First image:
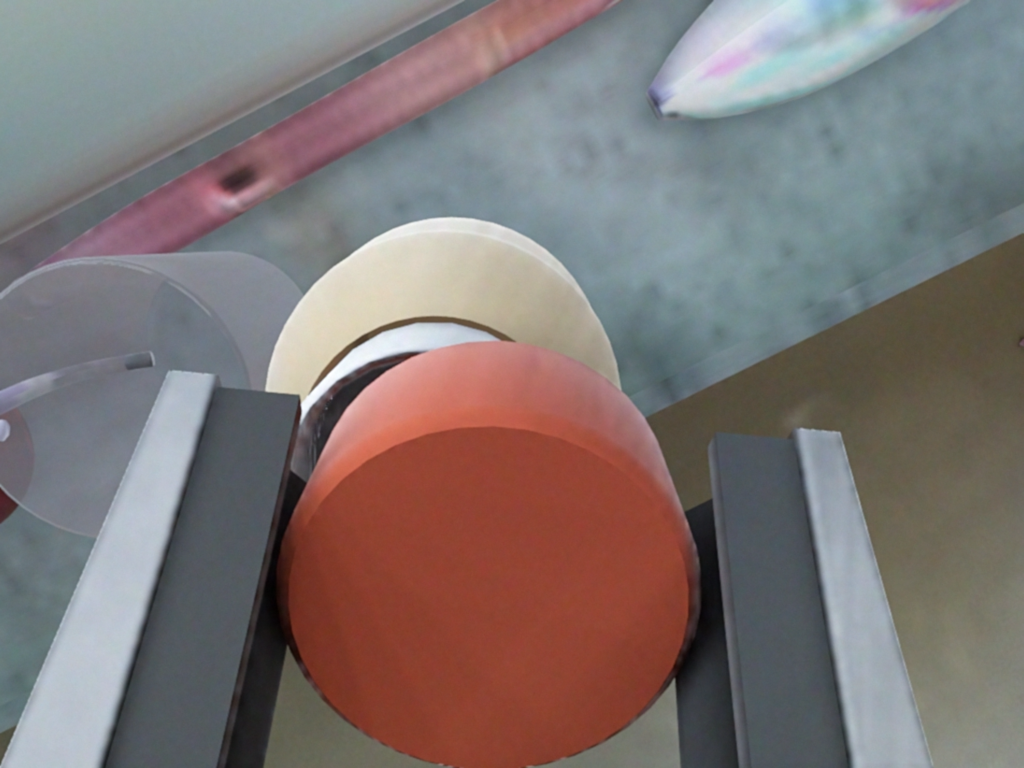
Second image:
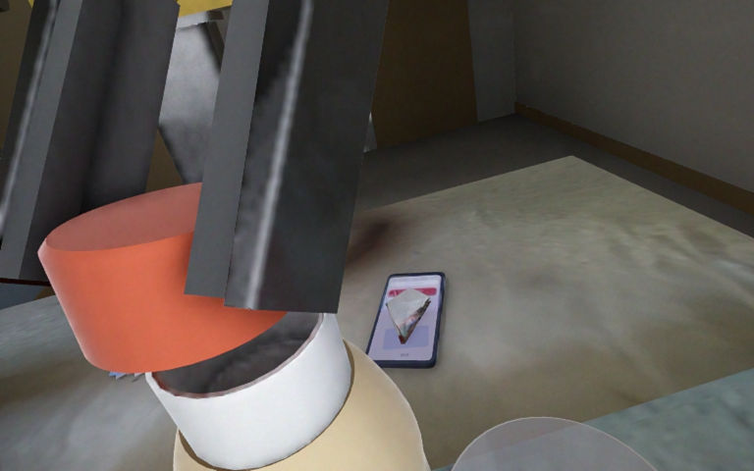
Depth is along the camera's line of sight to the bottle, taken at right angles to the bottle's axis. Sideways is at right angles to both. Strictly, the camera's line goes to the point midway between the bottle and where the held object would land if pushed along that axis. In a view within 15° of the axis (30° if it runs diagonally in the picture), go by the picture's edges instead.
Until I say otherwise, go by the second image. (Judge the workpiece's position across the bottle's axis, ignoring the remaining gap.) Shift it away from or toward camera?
Toward

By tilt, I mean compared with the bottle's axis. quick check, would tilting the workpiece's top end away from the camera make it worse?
yes

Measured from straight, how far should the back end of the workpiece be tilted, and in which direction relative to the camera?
4°, toward the camera

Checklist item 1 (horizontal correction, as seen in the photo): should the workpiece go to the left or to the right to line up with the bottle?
Right

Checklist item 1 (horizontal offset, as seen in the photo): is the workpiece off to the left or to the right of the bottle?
Left

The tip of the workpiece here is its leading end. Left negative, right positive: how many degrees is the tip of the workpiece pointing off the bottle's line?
-8°

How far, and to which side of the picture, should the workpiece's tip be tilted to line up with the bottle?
8° to the right

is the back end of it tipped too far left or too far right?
right
